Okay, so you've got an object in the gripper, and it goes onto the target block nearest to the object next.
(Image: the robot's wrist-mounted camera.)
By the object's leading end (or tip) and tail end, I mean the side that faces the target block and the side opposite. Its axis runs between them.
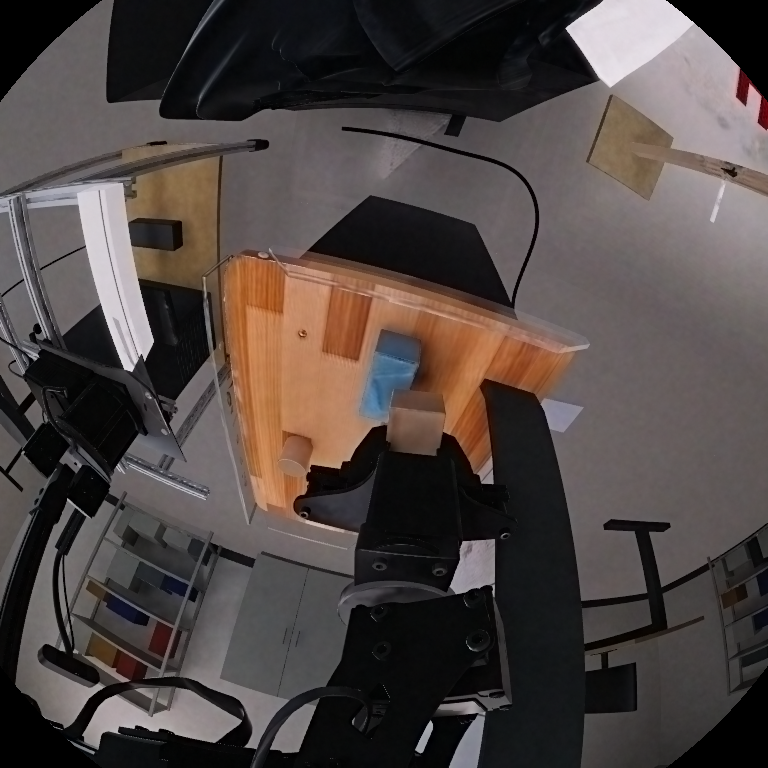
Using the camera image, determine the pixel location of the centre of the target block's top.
(385, 392)
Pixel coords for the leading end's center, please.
(412, 436)
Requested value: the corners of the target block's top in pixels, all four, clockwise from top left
(374, 351), (420, 363), (395, 426), (356, 416)
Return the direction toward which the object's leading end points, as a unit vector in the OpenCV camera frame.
[0.11, -0.33, 0.94]
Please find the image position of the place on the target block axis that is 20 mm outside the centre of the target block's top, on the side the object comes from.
(381, 414)
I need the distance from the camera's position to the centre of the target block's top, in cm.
21.9 cm
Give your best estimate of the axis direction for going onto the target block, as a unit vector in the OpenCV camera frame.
[0.13, -0.66, 0.74]
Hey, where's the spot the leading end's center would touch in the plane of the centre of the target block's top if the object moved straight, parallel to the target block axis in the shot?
(415, 404)
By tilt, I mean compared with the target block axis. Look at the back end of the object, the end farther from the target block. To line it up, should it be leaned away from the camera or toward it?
Away
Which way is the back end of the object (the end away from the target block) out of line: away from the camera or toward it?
Toward it
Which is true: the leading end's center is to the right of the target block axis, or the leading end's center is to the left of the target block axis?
Right
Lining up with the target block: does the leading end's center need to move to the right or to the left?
Left
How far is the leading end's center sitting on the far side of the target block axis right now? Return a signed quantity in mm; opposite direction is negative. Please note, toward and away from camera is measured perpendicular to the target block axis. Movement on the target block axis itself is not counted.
7.5
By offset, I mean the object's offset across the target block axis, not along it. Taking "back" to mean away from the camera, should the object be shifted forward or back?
forward
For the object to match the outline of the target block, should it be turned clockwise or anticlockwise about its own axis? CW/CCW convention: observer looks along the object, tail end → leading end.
Clockwise
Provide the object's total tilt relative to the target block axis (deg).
22°
